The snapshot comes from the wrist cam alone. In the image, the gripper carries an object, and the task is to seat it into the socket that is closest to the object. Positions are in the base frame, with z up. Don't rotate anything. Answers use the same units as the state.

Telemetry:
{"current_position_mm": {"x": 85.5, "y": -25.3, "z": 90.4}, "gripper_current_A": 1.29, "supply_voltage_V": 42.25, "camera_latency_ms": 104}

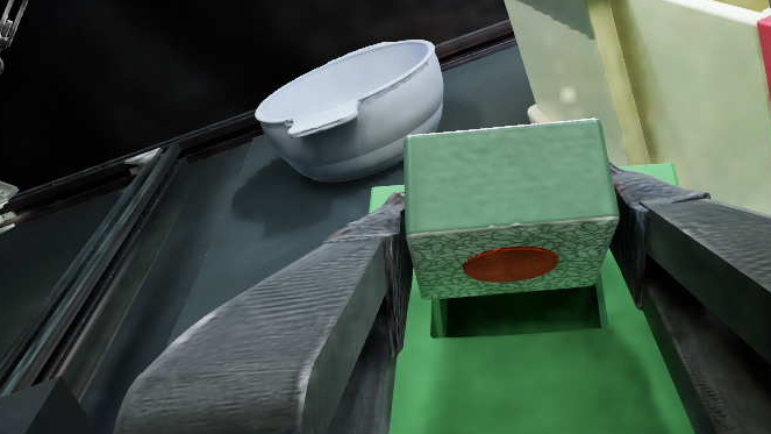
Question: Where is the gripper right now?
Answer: {"x": 85.5, "y": -25.3, "z": 90.4}

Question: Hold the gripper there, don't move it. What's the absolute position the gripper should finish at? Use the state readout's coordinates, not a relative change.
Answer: {"x": 85.5, "y": -25.3, "z": 90.4}
